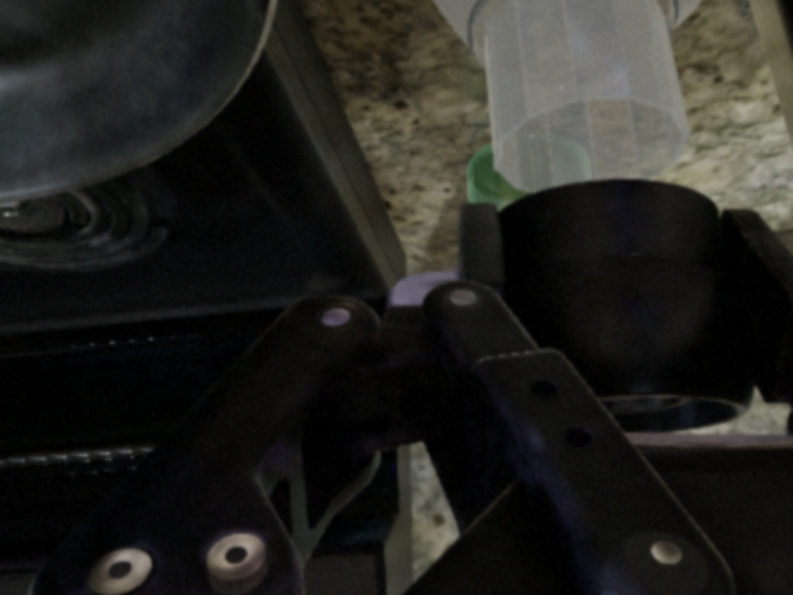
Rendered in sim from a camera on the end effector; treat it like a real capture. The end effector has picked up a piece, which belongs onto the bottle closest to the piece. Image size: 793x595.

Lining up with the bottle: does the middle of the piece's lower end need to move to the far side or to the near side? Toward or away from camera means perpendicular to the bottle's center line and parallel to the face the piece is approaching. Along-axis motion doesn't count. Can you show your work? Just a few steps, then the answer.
Leading end at [601, 226], bottle at [589, 151]
Gap along the axis ≈ 15.3 mm
Pushed straight on, it lands at [592, 163]
Its miss has a component of 11.6 px to the far side
Scale that way ≈ 2.38 px/mm
Offset = 11.6 / 2.38 = 4.9 mm
So: near side
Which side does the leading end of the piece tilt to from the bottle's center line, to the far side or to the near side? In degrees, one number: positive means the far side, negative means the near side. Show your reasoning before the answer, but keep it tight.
Leading end at [601, 226]
30 mm back along its center line: [613, 370]
If it were straight, that would be at [622, 366]
The difference has a component of 3.3 px to the far side
At about 1.5 px/mm, that's 3.3 / 1.5 = 2.2 mm
Its back end leans asin(2.2 / 30) = 4° that way, so its leading end points to the near side
So: -4
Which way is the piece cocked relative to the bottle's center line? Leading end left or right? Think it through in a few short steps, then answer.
Leading end at [601, 226]
30 mm back along its center line: [613, 370]
If it were straight, that would be at [622, 366]
The difference has a component of 9.5 px left
At about 5.28 px/mm, that's 9.5 / 5.28 = 1.8 mm
Its back end leans asin(1.8 / 30) = 3° that way, so its leading end points right
So: right
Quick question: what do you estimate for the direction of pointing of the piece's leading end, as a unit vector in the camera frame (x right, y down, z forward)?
[-0.01, -0.91, 0.40]
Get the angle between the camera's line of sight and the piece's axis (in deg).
68
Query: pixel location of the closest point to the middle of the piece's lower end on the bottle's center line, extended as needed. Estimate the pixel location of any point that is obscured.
[599, 216]
